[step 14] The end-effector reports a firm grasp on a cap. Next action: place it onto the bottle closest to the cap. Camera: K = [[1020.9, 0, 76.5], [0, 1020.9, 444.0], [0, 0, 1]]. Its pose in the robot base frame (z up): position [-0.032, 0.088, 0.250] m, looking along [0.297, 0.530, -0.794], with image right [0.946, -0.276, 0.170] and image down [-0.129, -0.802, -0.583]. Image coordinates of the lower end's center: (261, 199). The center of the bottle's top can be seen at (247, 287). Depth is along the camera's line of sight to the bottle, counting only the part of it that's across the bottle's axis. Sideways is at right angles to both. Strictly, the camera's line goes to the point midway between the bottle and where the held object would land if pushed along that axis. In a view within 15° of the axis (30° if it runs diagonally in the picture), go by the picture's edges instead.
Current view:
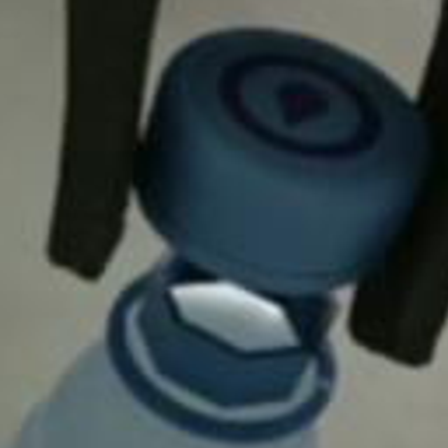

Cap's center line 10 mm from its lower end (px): (289, 129)
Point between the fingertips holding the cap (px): (237, 295)
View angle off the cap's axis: 53°
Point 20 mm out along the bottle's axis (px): (299, 165)
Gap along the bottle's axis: 15.0 mm
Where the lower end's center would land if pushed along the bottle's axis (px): (224, 289)
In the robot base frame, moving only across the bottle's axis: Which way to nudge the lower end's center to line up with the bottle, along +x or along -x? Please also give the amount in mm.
3.2 mm +x
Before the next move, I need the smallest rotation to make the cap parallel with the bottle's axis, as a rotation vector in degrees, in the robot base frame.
[0, 0, 0]
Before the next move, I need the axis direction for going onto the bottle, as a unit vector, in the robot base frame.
[0.00, 0.00, -1.00]
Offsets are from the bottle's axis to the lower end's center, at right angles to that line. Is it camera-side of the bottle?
Yes.
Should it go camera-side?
No.
